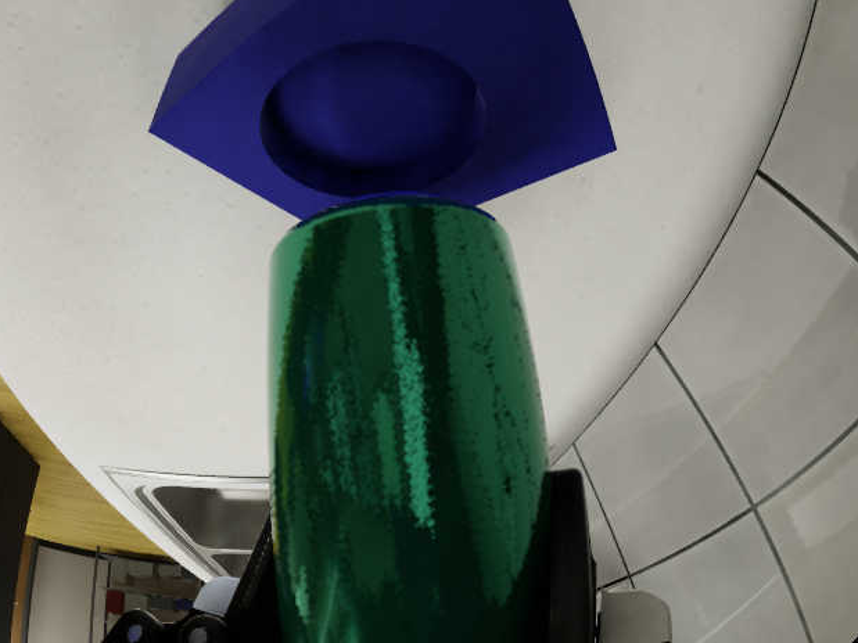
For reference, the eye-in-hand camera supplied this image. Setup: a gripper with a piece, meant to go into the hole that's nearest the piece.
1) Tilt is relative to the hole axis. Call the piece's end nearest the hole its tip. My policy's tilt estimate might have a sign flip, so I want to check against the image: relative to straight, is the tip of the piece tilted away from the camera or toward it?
The tip is tilted toward the camera.
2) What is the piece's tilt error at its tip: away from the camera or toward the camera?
The tip is off by 2° toward the camera.
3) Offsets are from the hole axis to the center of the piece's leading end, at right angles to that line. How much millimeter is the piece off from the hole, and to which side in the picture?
1.6 mm to the right
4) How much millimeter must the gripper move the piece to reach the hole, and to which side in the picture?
1.6 mm to the left
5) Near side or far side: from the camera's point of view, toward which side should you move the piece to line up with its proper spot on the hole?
Near side
